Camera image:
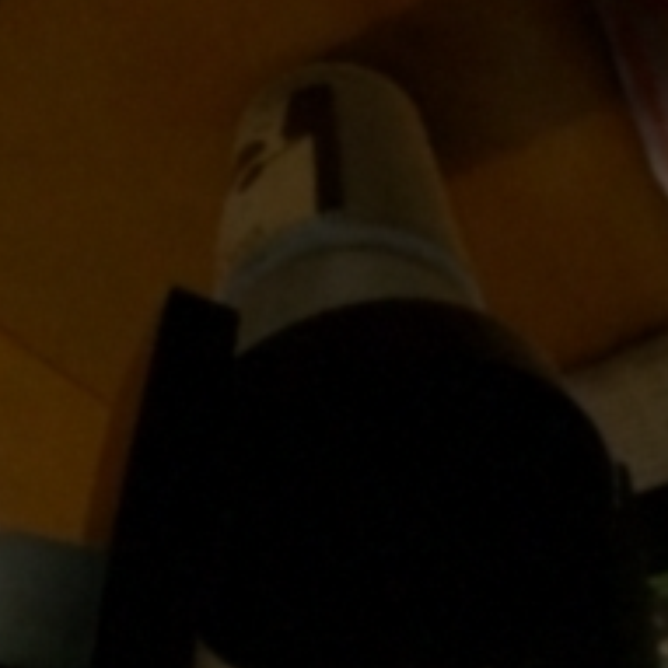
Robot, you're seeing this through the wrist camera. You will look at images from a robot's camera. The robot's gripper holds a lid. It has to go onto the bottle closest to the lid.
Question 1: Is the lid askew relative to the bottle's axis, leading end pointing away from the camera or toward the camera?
Away
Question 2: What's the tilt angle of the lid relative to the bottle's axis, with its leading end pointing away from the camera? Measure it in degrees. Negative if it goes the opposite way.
9
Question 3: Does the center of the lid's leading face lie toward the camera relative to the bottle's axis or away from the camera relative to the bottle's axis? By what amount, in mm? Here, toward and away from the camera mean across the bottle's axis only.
Toward, 11 mm
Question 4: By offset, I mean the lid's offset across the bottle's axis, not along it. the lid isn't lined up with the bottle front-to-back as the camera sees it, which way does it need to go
back, away from the camera
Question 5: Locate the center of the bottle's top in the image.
x=349, y=356
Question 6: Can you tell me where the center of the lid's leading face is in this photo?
x=380, y=487
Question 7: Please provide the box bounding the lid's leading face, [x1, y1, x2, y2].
[168, 297, 573, 626]
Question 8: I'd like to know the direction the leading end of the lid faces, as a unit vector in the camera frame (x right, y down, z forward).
[-0.25, -0.56, 0.79]
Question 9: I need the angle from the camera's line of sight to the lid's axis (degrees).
41°
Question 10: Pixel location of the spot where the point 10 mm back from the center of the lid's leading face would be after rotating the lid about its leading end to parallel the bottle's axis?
x=390, y=562
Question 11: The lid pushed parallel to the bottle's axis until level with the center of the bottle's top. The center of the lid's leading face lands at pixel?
x=356, y=297
